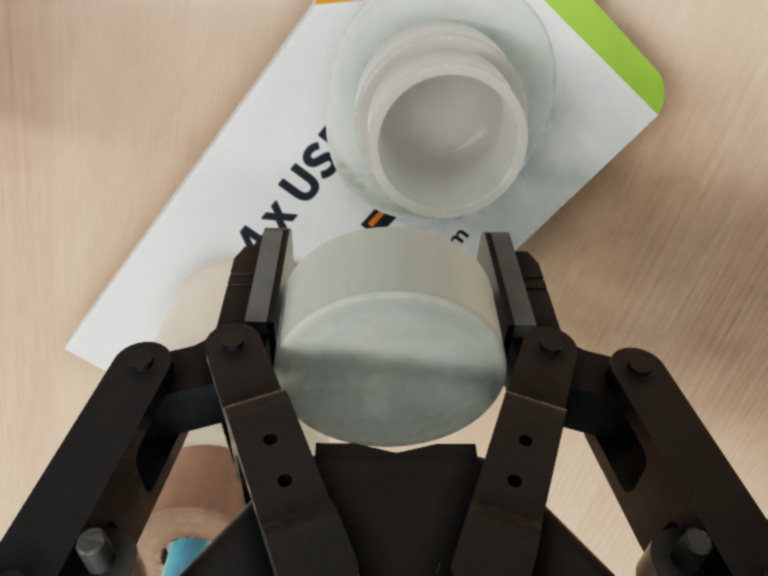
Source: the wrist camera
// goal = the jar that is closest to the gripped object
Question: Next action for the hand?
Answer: Swing the gripped object's tail end 10 deg nearer to the camera, pivoting on its leading end. Shift the gripped object 22 mm to the right and 28 mm nearer to the camera. Then guide it straight on.
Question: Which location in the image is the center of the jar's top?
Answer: (447, 145)
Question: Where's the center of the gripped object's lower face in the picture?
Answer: (387, 310)
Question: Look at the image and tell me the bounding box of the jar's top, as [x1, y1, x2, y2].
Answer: [367, 64, 528, 217]
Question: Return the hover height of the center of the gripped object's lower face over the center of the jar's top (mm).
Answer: 35
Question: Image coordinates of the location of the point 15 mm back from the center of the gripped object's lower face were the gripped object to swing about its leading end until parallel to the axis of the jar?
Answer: (389, 345)
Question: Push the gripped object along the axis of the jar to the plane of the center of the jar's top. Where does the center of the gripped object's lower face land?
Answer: (385, 246)
